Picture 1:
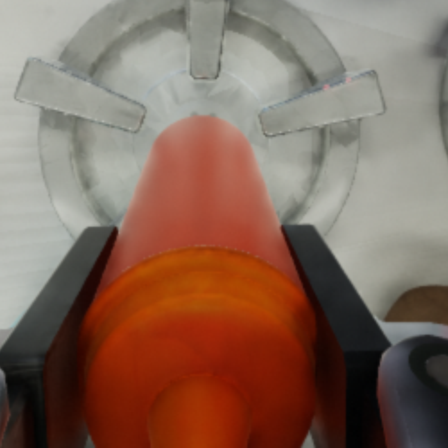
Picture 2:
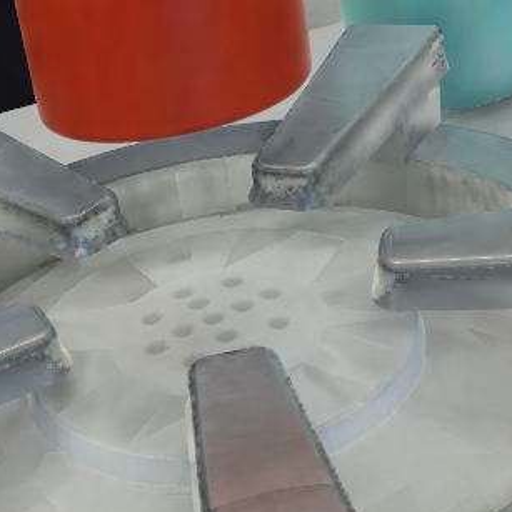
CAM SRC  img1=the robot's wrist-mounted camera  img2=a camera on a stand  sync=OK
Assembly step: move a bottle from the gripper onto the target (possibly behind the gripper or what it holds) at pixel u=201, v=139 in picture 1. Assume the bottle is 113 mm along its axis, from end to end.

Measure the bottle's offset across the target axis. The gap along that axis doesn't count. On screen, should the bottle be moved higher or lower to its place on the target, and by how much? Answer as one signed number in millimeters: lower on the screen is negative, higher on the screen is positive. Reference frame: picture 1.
+5 mm
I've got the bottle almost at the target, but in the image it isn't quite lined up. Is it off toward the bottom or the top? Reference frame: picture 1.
bottom
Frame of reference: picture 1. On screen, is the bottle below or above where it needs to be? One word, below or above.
below
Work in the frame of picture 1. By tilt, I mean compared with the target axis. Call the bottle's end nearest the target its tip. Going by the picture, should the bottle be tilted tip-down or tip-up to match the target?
tip-down
